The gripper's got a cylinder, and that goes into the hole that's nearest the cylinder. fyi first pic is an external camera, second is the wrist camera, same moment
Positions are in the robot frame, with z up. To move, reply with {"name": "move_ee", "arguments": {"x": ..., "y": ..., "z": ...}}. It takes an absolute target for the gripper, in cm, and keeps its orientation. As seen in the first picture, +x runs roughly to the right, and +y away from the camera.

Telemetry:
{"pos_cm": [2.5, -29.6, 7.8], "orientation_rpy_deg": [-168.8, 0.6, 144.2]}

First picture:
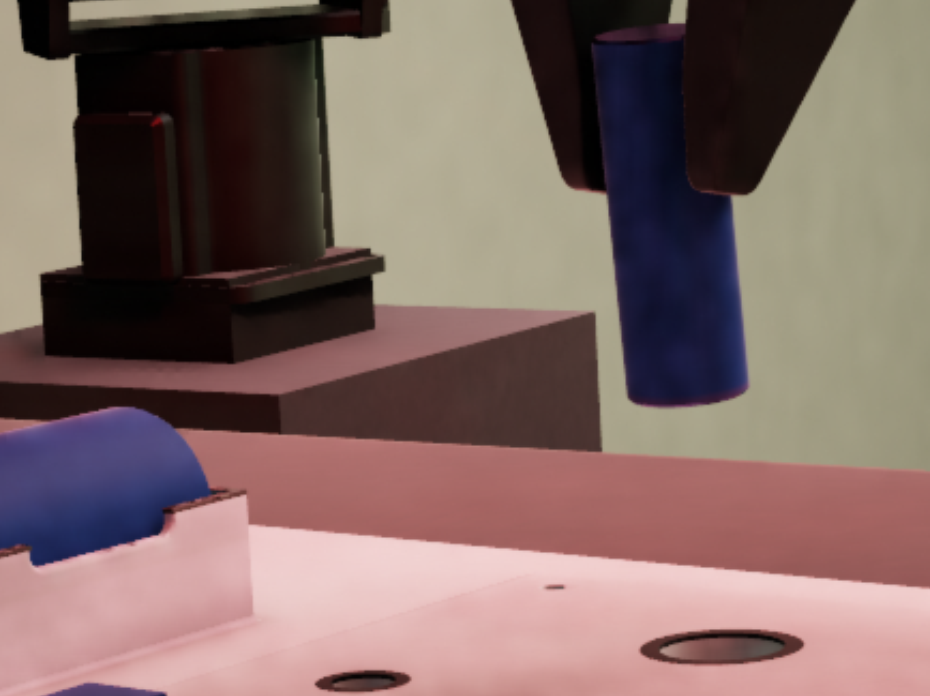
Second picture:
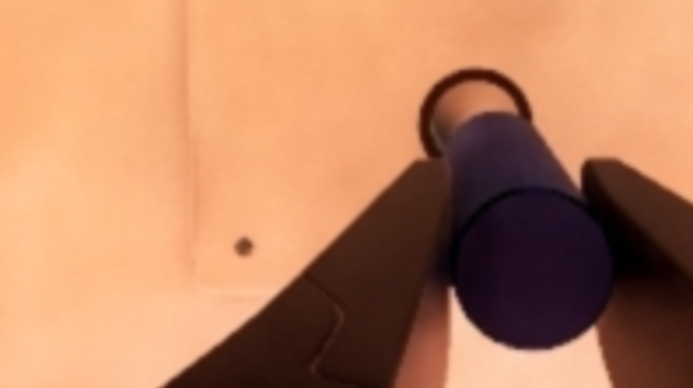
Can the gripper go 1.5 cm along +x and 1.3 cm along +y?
{"name": "move_ee", "arguments": {"x": 4.0, "y": -28.3, "z": 7.8}}
